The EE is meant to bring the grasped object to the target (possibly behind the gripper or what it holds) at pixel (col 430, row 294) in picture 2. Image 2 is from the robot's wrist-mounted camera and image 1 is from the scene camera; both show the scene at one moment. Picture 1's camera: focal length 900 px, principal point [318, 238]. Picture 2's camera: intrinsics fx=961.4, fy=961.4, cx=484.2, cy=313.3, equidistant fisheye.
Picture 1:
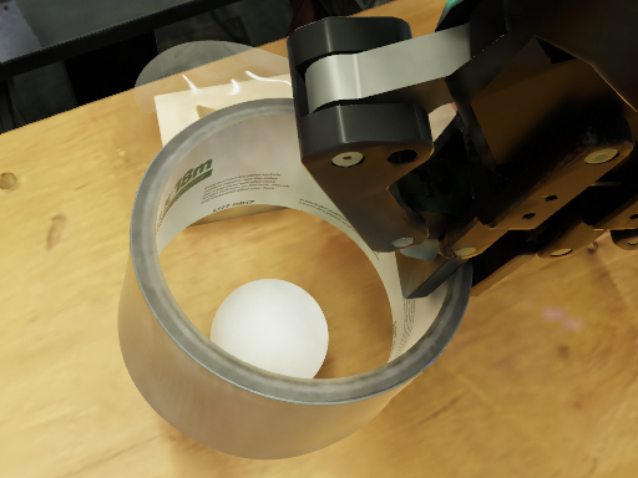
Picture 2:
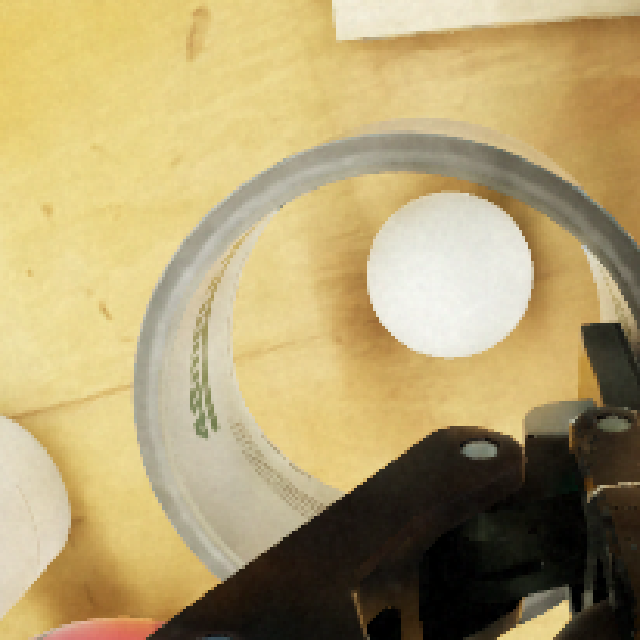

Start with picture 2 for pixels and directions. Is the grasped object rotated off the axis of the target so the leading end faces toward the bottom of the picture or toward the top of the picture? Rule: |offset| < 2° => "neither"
neither

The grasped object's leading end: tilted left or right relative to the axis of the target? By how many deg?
12° left

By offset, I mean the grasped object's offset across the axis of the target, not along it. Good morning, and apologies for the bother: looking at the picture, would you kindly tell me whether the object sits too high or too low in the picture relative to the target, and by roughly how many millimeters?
Too low, by 4.6 mm

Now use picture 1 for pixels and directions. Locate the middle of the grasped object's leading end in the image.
[268, 311]

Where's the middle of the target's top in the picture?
[269, 315]

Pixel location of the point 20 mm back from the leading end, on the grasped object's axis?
[282, 282]

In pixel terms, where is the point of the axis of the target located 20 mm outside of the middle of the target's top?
[268, 290]

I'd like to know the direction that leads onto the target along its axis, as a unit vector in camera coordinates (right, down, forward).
[-0.04, 0.46, 0.89]

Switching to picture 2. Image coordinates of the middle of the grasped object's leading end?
[411, 332]

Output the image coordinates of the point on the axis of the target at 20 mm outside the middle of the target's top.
[406, 318]

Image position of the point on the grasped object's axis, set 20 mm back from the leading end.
[406, 359]

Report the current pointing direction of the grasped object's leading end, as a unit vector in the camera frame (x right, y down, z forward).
[-0.02, -0.24, 0.97]

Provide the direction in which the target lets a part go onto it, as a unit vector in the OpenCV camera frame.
[0.19, -0.26, 0.95]

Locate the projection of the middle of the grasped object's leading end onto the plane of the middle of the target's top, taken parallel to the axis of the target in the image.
[428, 314]

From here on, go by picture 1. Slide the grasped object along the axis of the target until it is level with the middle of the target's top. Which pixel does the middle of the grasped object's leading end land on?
[268, 329]
